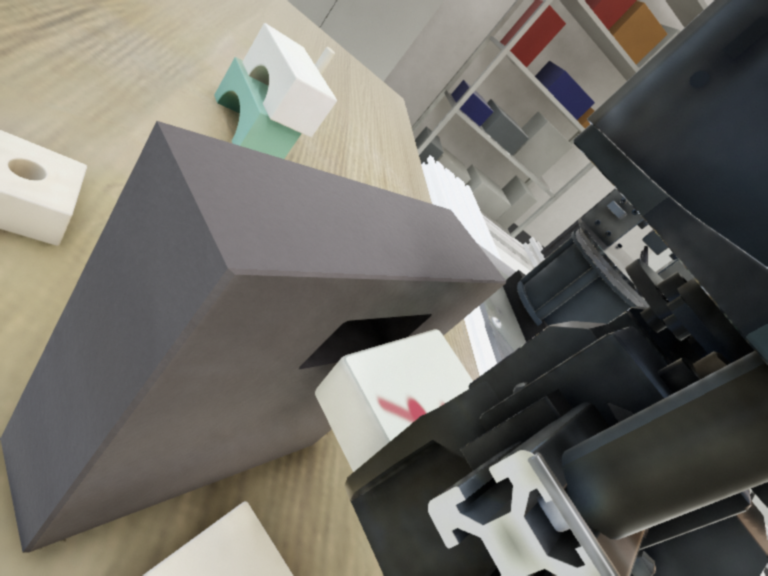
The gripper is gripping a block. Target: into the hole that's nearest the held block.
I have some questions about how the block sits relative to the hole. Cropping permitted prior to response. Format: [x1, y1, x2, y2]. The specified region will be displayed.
[260, 270, 480, 490]
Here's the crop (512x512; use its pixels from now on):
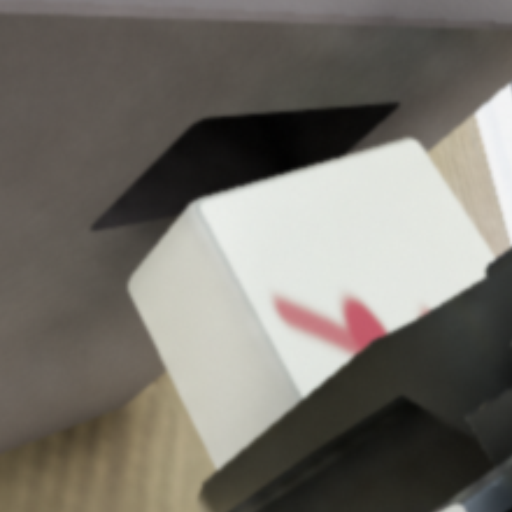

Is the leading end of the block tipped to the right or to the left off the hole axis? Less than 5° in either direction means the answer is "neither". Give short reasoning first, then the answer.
Leading end at (271, 199)
10 mm back along its center line: (326, 287)
If it were straight, that would be at (324, 288)
The difference has a component of 2.3 px to the right
At about 10.69 px/mm, that's 2.3 / 10.69 = 0.2 mm
Its back end leans asin(0.2 / 10) = 1° that way, so its leading end points to the left
Final answer: neither

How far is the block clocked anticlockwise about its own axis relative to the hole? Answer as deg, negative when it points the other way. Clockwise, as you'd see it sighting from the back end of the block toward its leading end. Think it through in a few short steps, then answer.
Across its leading end, its midline runs from (150, 243) to (371, 163)
Matched to the hole, that would run from (169, 223) to (352, 180)
So it's rolled about 13° anticlockwise
Final answer: 13

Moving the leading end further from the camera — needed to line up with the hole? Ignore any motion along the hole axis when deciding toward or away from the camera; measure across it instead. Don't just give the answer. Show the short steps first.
Leading end at (271, 199), hole at (258, 161)
Gap along the axis ≈ 2.9 mm
Pushed straight in, it lands at (257, 174)
Its miss has a component of 10.7 px further from the camera
Scale that way ≈ 3.06 px/mm
Offset = 10.7 / 3.06 = 3.5 mm
Final answer: no
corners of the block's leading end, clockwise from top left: (186, 198), (410, 124), (335, 200), (118, 283)
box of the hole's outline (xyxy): [84, 101, 404, 233]
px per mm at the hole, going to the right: 10.5
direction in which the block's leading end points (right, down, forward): [-0.52, -0.77, 0.36]
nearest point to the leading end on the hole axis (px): (273, 186)
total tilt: 2°
